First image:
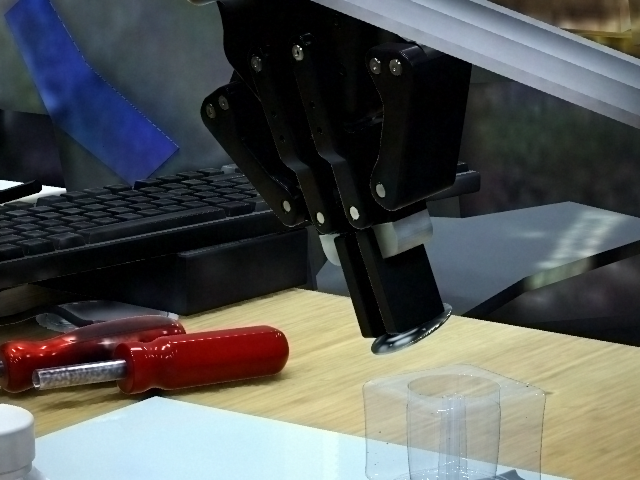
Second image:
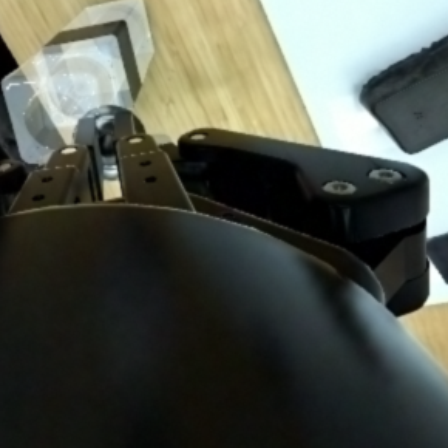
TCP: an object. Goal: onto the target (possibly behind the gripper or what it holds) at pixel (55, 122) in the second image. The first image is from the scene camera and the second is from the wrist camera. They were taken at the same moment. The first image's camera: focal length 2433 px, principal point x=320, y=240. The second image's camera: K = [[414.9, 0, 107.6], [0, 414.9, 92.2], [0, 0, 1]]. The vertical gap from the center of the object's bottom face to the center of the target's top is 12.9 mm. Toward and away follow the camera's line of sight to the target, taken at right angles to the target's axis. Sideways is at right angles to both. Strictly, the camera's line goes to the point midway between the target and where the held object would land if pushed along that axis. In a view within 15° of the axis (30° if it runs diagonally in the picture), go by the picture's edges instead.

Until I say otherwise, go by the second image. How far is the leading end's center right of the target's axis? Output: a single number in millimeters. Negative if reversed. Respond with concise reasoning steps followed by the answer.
Leading end at x=109, y=142, target at x=55, y=122
Gap along the axis ≈ 12.9 mm
Pushed straight on, it lands at x=115, y=127
Its miss has a component of 55.3 px right
Scale that way ≈ 2.21 px/mm
Offset = 55.3 / 2.21 = 25.0 mm
Answer: 25.0
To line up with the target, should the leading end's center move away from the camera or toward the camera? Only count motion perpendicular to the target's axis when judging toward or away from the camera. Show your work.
The second image: leading end at x=109, y=142, target at x=55, y=122
The first image: leading end at x=412, y=330, target at x=453, y=385
Let g be the gap along the axis, d the offset away from the second image's camera, and s the offset to the right in the second image
s ≈ 25.1 mm
In the second image it looks -5.5 mm out along the axis: 0.58 g + 0.81 d - 0.09 s = -5.5
In the first image it looks 18.9 mm out along the axis: 0.96 g + 0.01 d + 0.27 s = 18.9
Solving: g = 12.8 mm, d = -13.1 mm
Answer: away
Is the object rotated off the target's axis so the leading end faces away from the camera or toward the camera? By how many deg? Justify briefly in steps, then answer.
Leading end at x=109, y=142
10 mm back along its center line: x=108, y=145
If it were straight, that would be at x=104, y=156
The difference has a component of 9.9 px toward the camera
At about 2.07 px/mm, that's 9.9 / 2.07 = 4.8 mm
Its tail end leans asin(4.8 / 10) = 29° that way, so its leading end points away from the camera
Answer: away, 29°
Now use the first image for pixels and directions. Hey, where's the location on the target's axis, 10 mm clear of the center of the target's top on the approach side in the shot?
x=454, y=357
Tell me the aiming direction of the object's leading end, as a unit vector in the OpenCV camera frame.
[0.48, 0.85, 0.23]
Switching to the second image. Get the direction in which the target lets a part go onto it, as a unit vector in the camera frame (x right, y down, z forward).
[0.22, -0.42, 0.88]
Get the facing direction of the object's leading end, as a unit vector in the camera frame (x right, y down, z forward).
[0.04, 0.03, 1.00]
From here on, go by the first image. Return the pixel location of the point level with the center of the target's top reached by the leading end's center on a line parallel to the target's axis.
x=411, y=366
